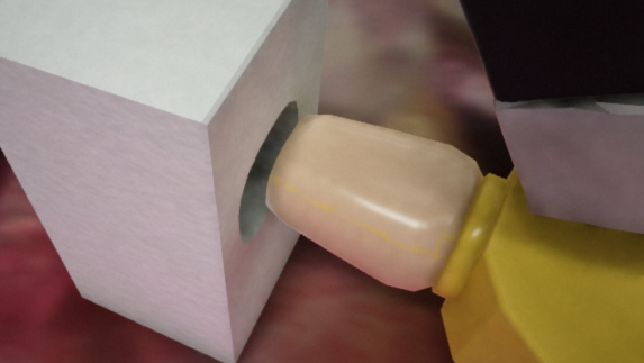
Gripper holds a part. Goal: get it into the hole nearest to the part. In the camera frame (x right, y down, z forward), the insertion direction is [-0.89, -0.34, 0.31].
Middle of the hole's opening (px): (270, 172)
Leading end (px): (283, 159)
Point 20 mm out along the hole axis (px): (368, 206)
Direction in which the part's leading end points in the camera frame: [-0.86, -0.40, 0.30]
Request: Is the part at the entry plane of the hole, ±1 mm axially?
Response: Yes
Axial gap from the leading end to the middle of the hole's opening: 0.8 mm
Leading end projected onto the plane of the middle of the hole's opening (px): (279, 158)
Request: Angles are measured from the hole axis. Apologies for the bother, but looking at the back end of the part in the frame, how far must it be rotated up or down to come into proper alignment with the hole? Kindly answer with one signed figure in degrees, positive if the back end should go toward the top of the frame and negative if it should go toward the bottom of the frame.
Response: +4°
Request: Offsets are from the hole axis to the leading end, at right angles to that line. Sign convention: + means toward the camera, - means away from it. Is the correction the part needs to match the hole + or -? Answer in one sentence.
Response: The correction is +.
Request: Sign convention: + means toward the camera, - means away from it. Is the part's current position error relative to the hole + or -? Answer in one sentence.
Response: The error is -.
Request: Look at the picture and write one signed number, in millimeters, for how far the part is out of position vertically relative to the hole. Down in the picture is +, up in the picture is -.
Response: -3.4 mm
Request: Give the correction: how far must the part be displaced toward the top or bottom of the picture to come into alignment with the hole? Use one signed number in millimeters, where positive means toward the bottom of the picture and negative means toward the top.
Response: +3.4 mm
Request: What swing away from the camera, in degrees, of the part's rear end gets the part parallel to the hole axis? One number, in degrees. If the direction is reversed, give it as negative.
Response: 0
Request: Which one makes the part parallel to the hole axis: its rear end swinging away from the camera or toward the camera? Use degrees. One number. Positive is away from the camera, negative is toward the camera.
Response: 0
